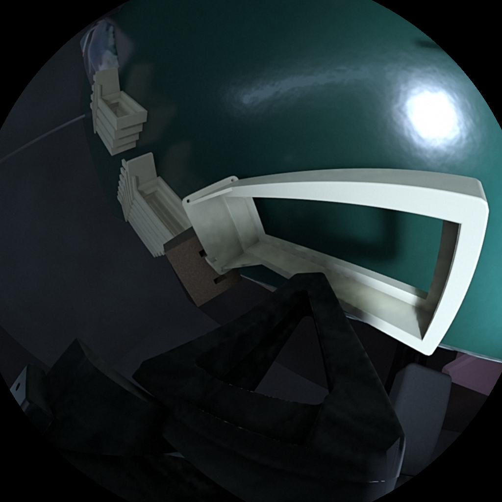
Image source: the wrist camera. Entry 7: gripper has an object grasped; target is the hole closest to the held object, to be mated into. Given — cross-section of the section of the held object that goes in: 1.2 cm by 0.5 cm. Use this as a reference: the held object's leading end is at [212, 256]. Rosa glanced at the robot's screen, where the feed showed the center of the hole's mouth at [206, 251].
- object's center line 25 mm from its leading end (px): [223, 265]
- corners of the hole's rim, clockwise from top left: [198, 251], [211, 244], [214, 250], [201, 257]
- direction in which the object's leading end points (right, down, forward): [-0.49, -0.25, 0.83]
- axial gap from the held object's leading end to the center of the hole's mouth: 5.7 mm
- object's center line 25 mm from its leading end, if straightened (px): [222, 265]
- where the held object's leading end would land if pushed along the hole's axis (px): [210, 254]

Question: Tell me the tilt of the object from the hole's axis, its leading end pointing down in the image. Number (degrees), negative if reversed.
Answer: -1

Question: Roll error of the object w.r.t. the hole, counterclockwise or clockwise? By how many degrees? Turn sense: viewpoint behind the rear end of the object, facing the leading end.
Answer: 1 deg counterclockwise

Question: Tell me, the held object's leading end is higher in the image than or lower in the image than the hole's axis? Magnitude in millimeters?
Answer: 3.1 mm lower

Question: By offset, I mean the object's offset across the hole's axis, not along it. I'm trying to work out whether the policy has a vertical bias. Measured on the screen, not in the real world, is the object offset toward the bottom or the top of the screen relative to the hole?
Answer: Bottom

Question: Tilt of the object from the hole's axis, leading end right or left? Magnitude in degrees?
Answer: 1 deg left
